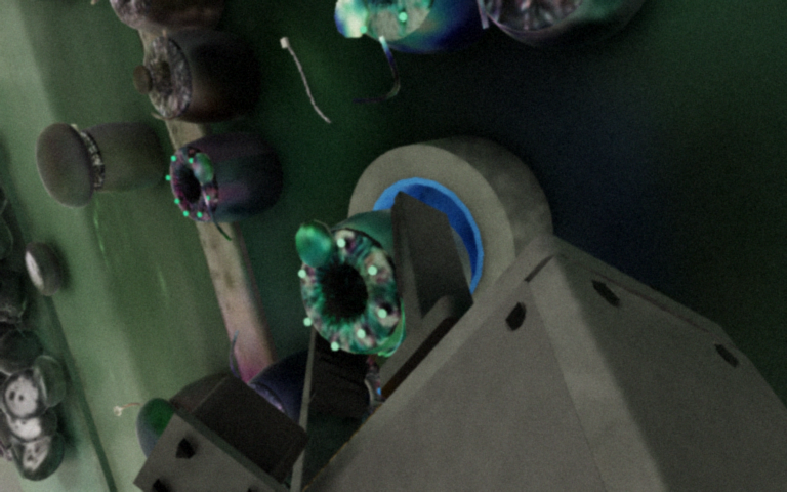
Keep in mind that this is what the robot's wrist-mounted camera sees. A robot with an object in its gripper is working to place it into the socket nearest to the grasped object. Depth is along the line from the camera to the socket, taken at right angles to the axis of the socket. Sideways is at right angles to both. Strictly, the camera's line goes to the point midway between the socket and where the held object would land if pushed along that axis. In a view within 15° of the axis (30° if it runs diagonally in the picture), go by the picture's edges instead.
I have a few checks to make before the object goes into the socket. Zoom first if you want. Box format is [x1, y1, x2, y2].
[230, 130, 530, 430]
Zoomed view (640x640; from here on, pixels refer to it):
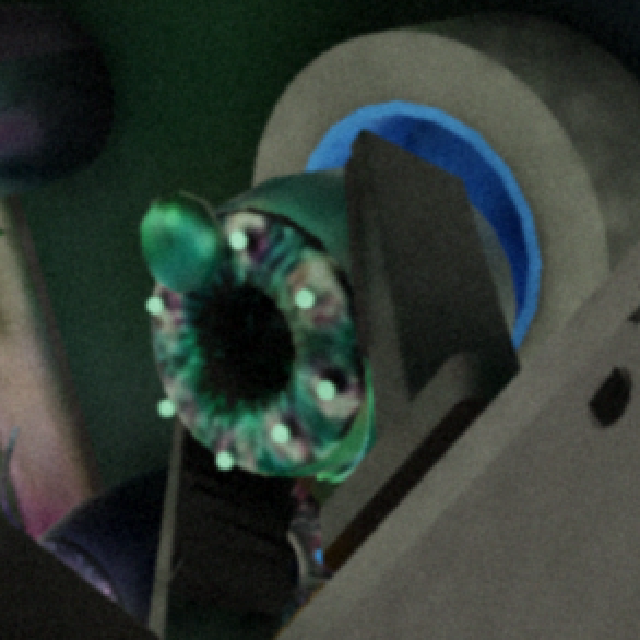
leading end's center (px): (403, 295)
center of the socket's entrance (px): (409, 248)
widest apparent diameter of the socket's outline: 270 px
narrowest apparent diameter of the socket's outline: 211 px
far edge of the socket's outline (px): (320, 291)
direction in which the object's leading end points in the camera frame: [0.57, -0.13, 0.81]
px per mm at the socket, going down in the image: 5.1
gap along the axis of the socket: 9.6 mm
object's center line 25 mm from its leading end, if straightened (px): (321, 336)
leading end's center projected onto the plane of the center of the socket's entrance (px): (432, 282)
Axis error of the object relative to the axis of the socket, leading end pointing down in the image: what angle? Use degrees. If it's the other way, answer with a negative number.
5
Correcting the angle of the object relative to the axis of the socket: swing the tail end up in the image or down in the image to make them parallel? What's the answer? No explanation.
down
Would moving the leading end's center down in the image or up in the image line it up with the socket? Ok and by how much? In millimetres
7.9 mm up
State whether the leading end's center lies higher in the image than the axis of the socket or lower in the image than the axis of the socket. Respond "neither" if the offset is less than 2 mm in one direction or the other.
lower
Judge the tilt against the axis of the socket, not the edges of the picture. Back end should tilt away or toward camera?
away
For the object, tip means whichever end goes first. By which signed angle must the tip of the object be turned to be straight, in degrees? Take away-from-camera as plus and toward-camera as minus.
-6°
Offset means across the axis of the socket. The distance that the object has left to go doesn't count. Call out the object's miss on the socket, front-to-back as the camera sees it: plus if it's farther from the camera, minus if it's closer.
-1.5 mm
